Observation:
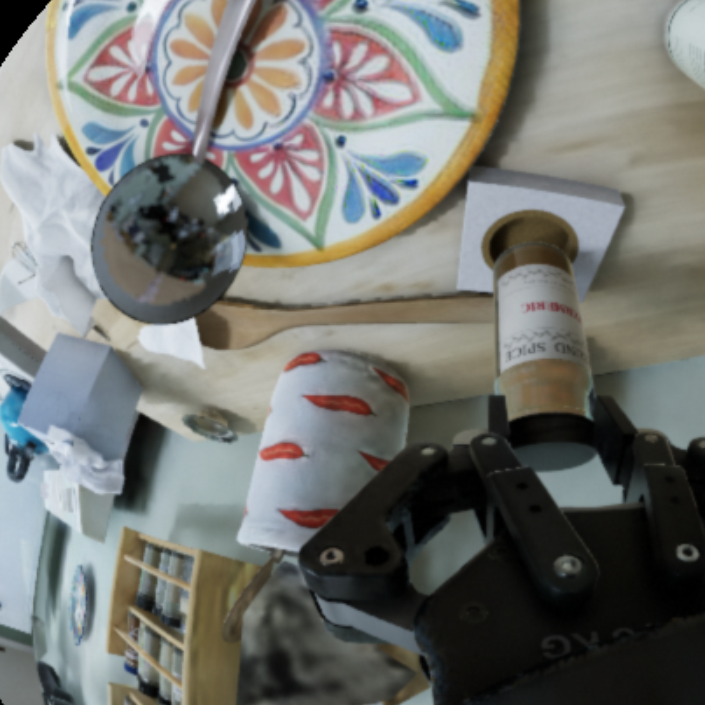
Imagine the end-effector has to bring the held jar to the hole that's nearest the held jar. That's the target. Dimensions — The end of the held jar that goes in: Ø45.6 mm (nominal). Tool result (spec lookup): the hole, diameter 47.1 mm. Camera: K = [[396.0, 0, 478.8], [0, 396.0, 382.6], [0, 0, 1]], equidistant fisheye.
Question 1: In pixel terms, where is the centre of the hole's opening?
x=530, y=249

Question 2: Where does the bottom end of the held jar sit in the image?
x=532, y=269

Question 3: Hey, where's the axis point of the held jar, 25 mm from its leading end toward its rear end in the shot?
x=535, y=301

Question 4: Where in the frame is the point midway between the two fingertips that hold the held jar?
x=548, y=414

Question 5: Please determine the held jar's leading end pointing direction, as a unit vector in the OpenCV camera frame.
[0.01, -0.87, 0.49]

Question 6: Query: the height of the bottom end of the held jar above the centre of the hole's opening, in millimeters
7.3

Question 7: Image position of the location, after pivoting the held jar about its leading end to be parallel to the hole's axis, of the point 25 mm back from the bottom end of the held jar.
x=534, y=300

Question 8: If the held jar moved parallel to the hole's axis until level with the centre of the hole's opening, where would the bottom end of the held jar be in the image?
x=531, y=260

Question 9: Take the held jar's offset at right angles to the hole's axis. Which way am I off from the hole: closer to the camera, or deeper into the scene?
Deeper into the scene.

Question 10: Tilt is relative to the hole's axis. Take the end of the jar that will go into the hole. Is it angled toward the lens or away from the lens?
Toward the lens
